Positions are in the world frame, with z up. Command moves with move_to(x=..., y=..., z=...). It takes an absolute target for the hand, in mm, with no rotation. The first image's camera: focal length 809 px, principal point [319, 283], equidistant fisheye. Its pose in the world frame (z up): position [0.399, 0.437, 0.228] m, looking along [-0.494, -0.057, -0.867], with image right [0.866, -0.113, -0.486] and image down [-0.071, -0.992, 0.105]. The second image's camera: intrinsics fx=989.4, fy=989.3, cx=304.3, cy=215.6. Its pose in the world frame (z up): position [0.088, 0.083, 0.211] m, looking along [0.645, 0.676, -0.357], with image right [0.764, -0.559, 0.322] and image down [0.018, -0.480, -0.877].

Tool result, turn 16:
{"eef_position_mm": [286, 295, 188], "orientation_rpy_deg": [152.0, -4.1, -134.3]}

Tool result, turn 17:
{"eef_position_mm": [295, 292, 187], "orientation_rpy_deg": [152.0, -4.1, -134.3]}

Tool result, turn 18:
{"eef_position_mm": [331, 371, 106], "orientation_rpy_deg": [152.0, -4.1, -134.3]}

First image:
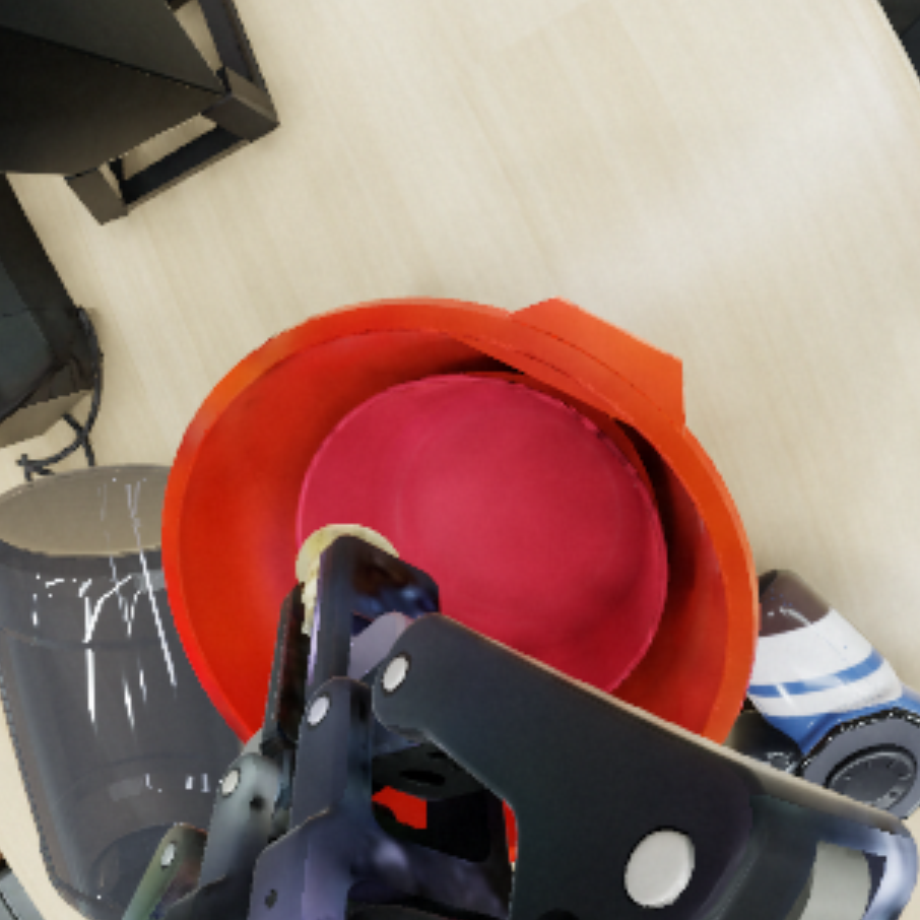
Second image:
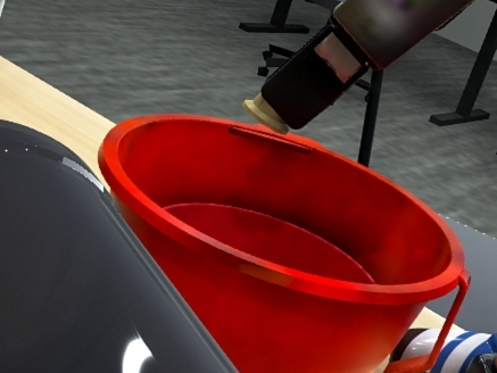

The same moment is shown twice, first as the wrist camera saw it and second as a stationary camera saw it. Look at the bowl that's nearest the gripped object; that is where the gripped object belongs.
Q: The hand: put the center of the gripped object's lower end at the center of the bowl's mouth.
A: move_to(x=335, y=348, z=86)
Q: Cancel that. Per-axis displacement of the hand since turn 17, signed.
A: [36, 79, -81]
